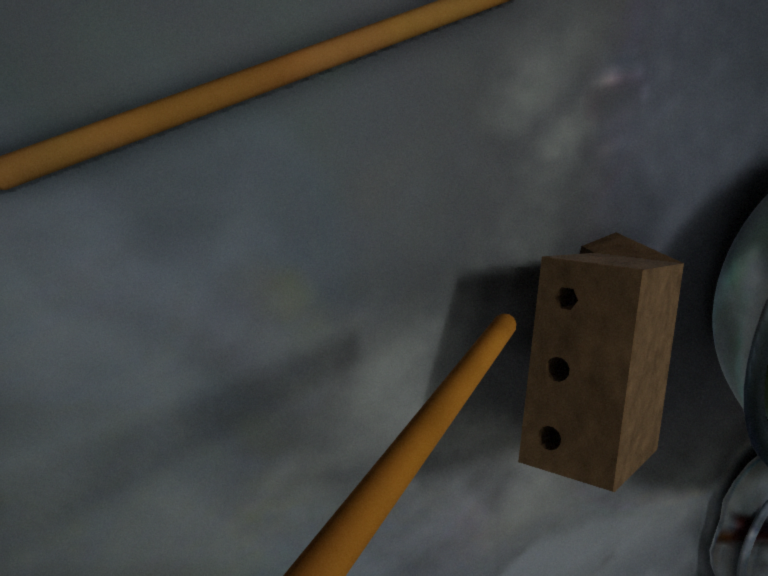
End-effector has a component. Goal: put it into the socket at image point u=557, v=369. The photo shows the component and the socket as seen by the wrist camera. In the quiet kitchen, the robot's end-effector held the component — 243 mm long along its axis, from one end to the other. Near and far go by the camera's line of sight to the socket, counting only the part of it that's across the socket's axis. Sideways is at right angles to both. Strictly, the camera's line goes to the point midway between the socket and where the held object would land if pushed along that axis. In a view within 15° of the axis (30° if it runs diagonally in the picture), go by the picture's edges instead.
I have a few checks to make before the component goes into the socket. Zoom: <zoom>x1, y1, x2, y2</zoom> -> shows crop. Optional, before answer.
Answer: <zoom>380, 200, 620, 440</zoom>
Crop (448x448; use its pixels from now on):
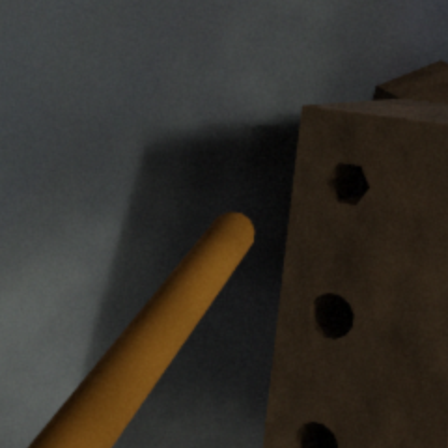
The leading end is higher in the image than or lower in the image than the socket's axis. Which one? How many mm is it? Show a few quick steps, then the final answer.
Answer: Leading end at [236, 228], socket at [331, 316]
Gap along the axis ≈ 35.5 mm
Pushed straight in, it lands at [326, 206]
Its miss has a component of 105.4 px toward the top of the picture
Scale that way ≈ 5.93 px/mm
Offset = 105.4 / 5.93 = 17.8 mm
Final answer: 17.8 mm higher
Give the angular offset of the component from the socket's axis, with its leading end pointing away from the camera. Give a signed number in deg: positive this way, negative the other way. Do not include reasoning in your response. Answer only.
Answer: 3
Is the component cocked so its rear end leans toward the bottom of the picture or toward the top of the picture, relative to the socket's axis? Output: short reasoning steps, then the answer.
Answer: Leading end at [236, 228]
50 mm back along its center line: [120, 382]
If it were straight, that would be at [50, 273]
The difference has a component of 124.8 px toward the bottom of the picture
At about 8.74 px/mm, that's 124.8 / 8.74 = 14.3 mm
Its rear end leans asin(14.3 / 50) = 17° that way, so its leading end points toward the top of the picture
Final answer: down
